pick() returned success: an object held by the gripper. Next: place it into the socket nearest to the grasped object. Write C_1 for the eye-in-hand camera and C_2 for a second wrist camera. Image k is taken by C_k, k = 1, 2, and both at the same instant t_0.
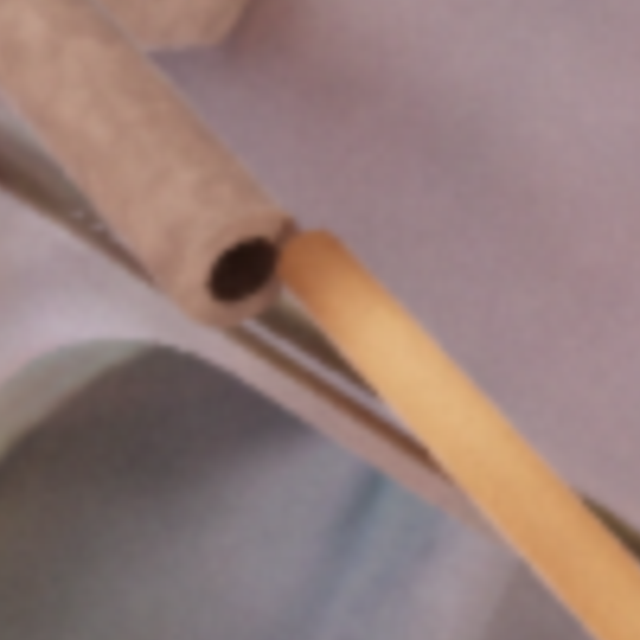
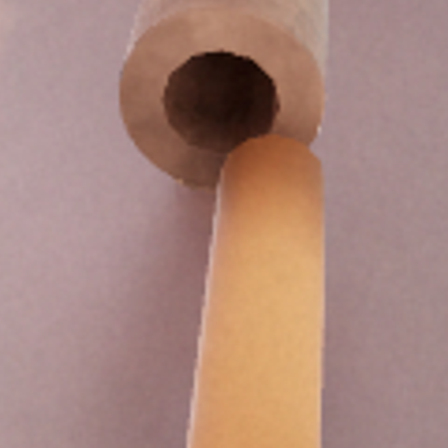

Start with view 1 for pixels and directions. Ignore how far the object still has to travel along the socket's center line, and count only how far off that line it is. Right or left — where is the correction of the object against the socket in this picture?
Left
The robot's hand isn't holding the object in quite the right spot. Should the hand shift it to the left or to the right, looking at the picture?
It should shift it to the left.
